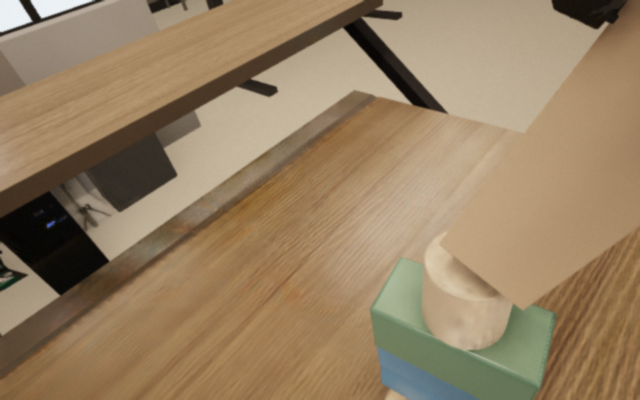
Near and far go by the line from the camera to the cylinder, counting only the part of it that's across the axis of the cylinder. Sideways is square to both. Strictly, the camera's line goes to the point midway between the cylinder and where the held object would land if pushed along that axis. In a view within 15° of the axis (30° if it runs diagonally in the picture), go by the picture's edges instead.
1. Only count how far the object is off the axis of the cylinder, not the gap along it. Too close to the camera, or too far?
Too close.

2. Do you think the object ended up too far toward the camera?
Yes

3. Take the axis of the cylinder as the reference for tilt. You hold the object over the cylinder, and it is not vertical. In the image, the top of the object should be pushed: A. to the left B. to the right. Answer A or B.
A

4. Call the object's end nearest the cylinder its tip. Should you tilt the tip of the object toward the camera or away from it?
toward

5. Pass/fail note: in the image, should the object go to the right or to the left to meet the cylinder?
To the left

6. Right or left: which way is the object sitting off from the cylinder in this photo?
right
